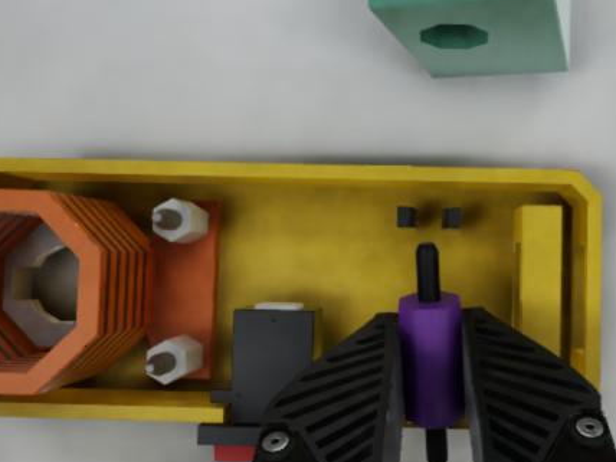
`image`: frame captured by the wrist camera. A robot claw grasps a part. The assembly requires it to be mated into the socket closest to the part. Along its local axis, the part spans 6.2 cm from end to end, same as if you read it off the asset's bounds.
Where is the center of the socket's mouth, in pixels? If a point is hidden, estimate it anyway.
(454, 37)
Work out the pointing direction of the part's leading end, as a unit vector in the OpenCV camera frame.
[-0.05, -0.98, -0.19]
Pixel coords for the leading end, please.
(426, 243)
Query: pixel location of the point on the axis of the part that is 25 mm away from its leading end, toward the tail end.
(431, 336)
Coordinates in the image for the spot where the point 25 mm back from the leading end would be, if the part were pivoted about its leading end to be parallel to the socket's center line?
(423, 341)
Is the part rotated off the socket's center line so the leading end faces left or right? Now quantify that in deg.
4 degrees left
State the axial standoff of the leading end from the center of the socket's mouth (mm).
53.7
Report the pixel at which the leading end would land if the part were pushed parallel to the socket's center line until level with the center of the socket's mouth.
(433, 36)
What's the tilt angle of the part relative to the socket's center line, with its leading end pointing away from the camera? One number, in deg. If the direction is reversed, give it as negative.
-14
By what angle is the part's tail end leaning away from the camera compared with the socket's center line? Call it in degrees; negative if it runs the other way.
14
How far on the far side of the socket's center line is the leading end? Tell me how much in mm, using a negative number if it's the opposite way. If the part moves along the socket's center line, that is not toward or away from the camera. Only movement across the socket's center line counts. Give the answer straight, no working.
-0.5
